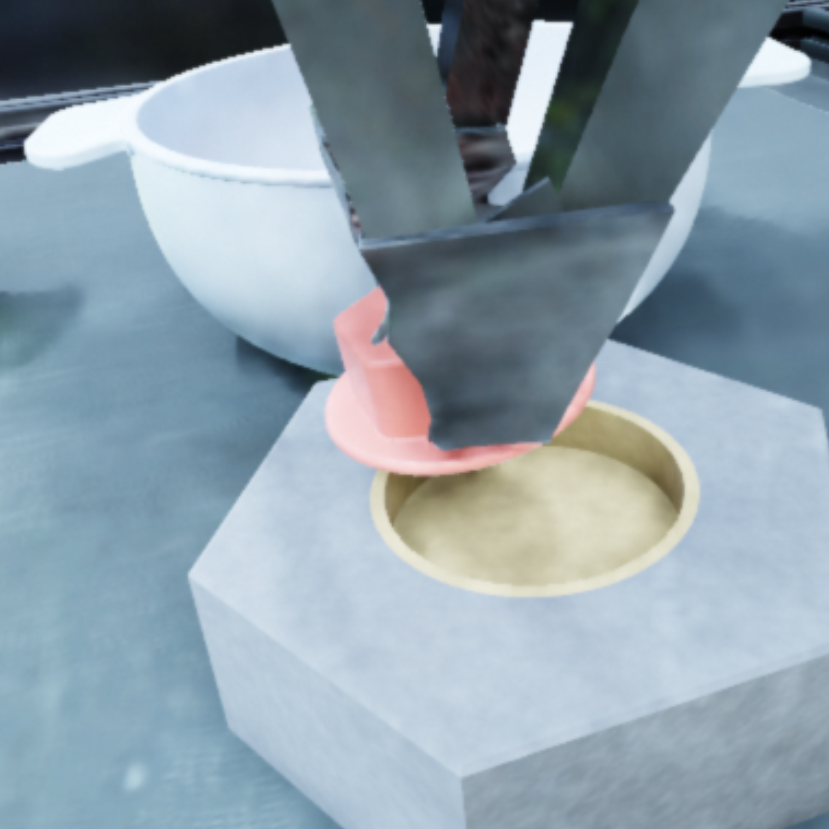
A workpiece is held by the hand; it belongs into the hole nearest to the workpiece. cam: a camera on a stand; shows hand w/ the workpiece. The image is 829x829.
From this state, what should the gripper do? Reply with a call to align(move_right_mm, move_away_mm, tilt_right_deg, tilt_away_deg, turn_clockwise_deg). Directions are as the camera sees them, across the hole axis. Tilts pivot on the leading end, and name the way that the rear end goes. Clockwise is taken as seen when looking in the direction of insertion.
align(8.4, -4.7, 7, 1, 0)
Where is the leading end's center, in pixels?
(460, 393)
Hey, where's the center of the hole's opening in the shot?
(532, 481)
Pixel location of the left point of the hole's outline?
(384, 490)
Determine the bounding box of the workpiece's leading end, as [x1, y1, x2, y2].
[327, 325, 596, 478]
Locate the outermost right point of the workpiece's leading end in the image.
(595, 371)
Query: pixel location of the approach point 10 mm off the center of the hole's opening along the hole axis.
(529, 415)
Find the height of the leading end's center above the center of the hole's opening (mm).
10.9 mm
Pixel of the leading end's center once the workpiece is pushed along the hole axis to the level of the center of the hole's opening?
(466, 463)
